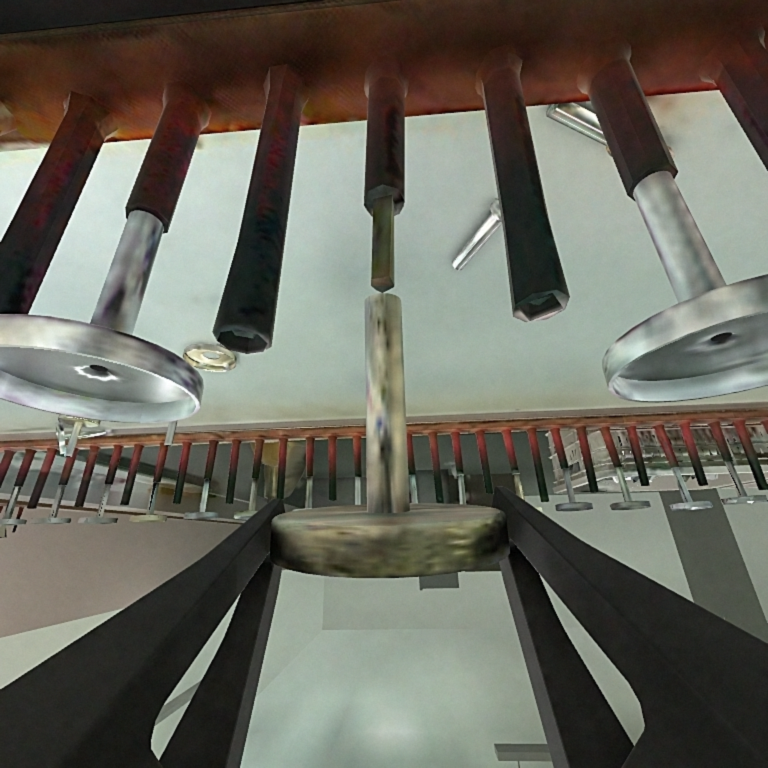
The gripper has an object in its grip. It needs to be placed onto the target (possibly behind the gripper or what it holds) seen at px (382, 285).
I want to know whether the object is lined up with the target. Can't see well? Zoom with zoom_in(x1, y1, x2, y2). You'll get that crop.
zoom_in(330, 230, 480, 380)
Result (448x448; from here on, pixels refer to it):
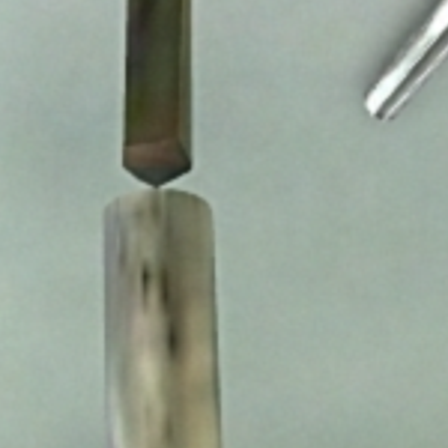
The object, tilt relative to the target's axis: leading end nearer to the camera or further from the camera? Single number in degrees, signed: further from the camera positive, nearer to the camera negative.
-9
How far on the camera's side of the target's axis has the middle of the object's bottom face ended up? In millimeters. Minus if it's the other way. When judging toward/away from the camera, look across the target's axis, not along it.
0.5
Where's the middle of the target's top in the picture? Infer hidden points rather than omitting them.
[157, 165]
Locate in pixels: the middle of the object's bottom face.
[157, 215]
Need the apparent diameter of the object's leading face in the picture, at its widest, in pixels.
110 px
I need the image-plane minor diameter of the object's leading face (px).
52 px
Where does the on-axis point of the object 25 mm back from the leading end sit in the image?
[163, 428]
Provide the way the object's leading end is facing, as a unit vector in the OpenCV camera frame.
[-0.03, -0.97, 0.25]
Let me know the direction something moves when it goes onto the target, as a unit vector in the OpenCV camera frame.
[-0.02, -0.92, 0.40]
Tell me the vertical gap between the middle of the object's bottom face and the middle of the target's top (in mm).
7.4 mm
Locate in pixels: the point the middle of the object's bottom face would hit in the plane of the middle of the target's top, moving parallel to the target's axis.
[156, 162]
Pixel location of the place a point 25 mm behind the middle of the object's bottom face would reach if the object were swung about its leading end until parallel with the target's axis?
[162, 415]
